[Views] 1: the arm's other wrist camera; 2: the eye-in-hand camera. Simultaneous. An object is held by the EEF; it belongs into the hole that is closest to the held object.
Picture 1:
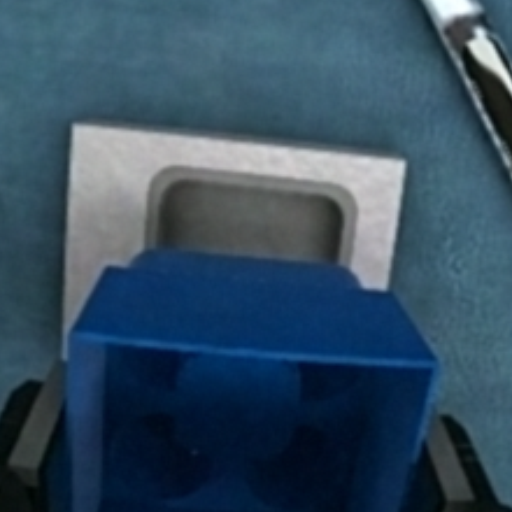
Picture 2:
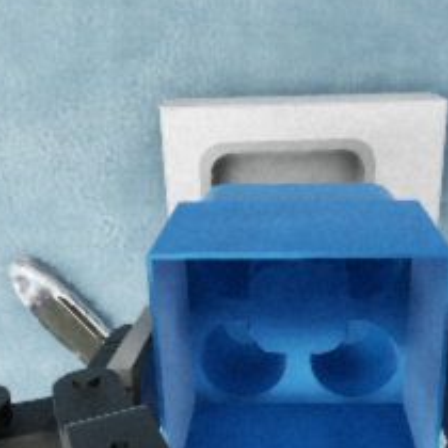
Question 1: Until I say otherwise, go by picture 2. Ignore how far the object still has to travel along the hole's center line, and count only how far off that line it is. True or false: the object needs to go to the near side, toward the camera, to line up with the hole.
False
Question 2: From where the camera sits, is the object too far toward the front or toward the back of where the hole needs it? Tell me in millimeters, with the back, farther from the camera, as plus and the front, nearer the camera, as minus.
-5.8 mm
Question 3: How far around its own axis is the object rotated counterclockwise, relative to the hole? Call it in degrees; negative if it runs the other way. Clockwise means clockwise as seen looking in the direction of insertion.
0
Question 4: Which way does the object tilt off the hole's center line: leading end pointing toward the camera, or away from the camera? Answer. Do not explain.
Away
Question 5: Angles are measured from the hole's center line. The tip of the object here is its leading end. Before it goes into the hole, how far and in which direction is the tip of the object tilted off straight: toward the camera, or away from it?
2° away from the camera
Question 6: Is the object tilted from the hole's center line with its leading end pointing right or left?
Right
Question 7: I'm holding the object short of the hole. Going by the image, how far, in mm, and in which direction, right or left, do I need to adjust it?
1.6 mm, right
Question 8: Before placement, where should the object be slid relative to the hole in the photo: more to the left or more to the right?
It should be slid more to the right.
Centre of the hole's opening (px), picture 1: (244, 275)
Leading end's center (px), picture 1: (235, 365)
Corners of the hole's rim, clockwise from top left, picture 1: (161, 175), (347, 197), (322, 368), (148, 346)
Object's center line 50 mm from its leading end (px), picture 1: (237, 480)
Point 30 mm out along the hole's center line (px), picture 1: (236, 306)
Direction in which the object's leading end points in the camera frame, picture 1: [0.01, -0.18, 0.98]
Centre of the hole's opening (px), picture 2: (288, 224)
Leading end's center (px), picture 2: (297, 275)
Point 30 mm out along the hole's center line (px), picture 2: (296, 253)
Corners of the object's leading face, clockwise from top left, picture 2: (196, 183), (398, 182), (389, 359), (206, 359)
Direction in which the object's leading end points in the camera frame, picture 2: [0.02, -0.32, 0.95]
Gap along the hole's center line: 59.0 mm
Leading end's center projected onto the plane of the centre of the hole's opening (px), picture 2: (281, 212)
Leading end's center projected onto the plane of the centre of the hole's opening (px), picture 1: (251, 291)
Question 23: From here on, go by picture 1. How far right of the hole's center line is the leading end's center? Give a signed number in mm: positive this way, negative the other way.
+3.5
